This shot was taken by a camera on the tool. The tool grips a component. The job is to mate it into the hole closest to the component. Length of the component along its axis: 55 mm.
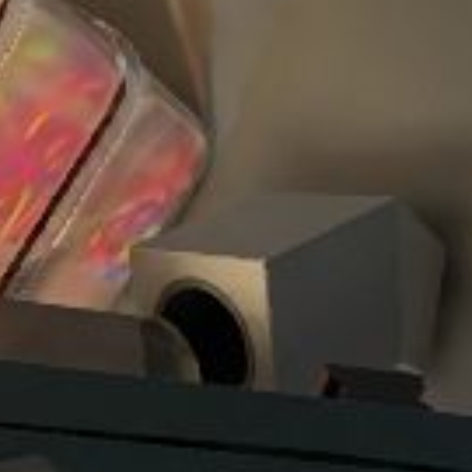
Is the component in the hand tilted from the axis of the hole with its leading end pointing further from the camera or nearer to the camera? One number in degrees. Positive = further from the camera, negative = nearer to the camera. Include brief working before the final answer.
Leading end at (160, 368)
10 mm back along its center line: (122, 389)
If it were straight, that would be at (123, 388)
The difference has a component of 0.8 px further from the camera
At about 3.65 px/mm, that's 0.8 / 3.65 = 0.2 mm
Its tail end leans asin(0.2 / 10) = 1° that way, so its leading end points nearer to the camera
Final answer: -1
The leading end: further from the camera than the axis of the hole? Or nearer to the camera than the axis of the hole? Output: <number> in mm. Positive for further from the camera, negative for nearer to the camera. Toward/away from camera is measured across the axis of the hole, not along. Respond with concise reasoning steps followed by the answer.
Leading end at (160, 368), hole at (202, 346)
Gap along the axis ≈ 6.7 mm
Pushed straight in, it lands at (184, 355)
Its miss has a component of 20.1 px further from the camera
Scale that way ≈ 3.8 px/mm
Offset = 20.1 / 3.8 = 5.3 mm
Final answer: 5.3
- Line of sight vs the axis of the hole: 45 degrees
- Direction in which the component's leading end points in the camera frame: [0.66, -0.38, 0.64]
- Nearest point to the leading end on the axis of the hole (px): (178, 359)
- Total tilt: 1 degree
